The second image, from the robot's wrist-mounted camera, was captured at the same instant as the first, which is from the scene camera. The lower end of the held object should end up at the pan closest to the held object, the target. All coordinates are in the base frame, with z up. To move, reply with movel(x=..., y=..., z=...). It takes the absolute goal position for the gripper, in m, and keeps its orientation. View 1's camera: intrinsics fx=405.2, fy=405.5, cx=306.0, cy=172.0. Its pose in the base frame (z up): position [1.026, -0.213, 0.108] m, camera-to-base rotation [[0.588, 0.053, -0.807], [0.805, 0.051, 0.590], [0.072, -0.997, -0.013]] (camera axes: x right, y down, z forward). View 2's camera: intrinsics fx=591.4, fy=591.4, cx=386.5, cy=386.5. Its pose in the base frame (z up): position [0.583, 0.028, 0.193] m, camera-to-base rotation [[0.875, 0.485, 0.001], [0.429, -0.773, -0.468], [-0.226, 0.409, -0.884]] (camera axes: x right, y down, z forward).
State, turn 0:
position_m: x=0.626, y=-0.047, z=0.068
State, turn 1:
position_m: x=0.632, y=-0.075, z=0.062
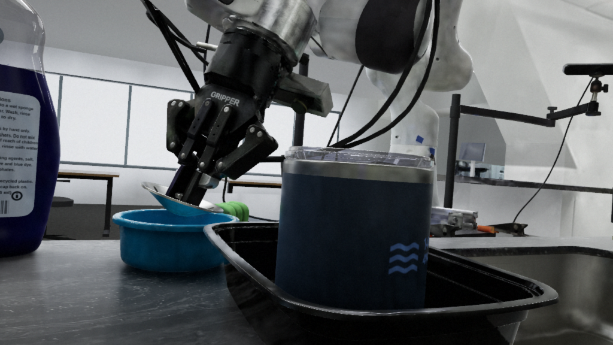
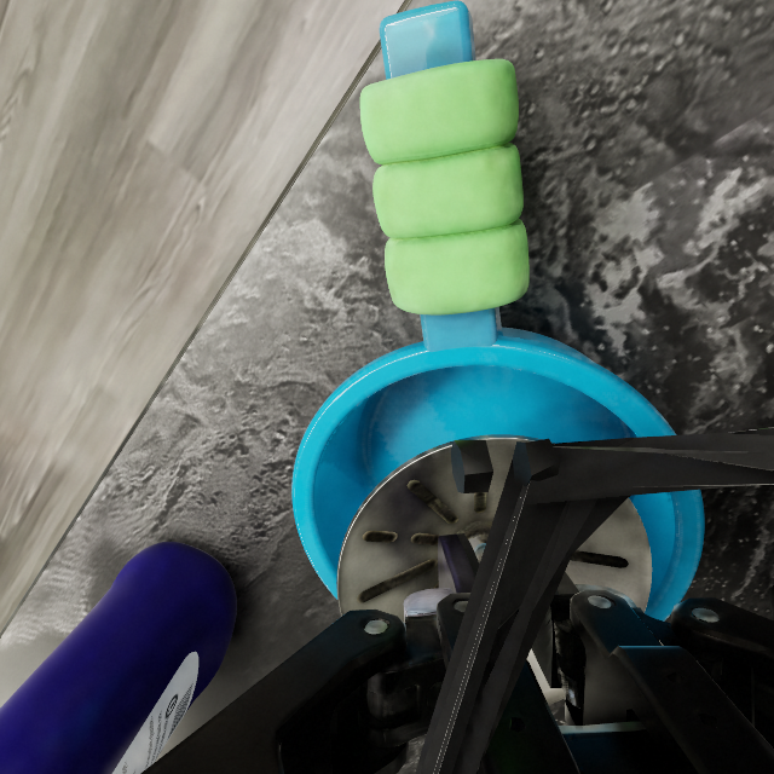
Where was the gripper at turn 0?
x=0.626, y=-0.047, z=0.068
